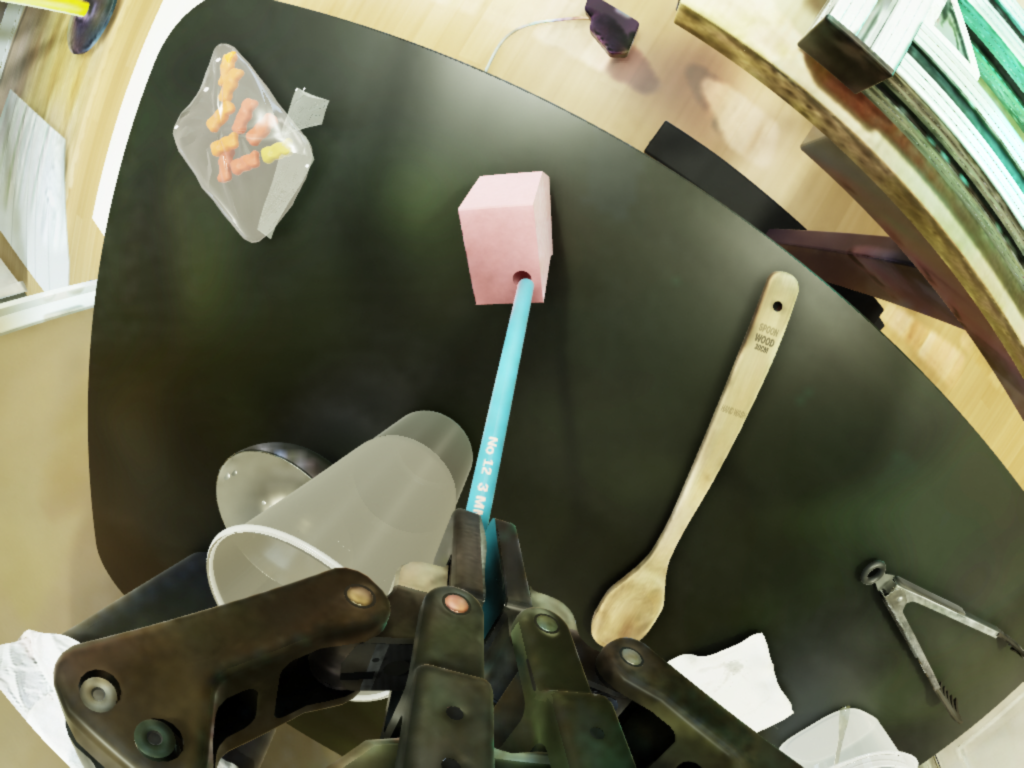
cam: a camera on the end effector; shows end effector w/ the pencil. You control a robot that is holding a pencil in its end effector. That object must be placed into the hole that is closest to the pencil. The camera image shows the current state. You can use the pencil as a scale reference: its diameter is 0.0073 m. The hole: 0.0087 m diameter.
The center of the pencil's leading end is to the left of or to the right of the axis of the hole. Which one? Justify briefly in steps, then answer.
Leading end at (526, 283), hole at (522, 279)
Gap along the axis ≈ 4.3 mm
Pushed straight in, it lands at (527, 279)
Its miss has a component of 5.2 px to the right
Scale that way ≈ 2.19 px/mm
Offset = 5.2 / 2.19 = 2.4 mm
Answer: Right
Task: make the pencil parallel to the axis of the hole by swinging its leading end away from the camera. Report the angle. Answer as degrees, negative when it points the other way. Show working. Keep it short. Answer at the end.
If it were straight, the pencil would be seen about 30° from end-on
It's seen about 36° from end-on
Its back end leans 36 - 30 = 6° further from the camera, so its leading end points nearer to the camera
Answer: +6
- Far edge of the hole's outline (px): (520, 287)
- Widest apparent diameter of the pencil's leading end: 16 px
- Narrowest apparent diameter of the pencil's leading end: 13 px
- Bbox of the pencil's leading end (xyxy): [518, 277, 534, 290]
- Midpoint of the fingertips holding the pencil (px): (472, 541)
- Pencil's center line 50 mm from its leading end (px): (509, 361)
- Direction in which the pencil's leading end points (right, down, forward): [0.15, -0.73, 0.67]
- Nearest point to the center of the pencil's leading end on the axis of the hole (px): (521, 283)
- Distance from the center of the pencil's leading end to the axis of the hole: 2.4 mm
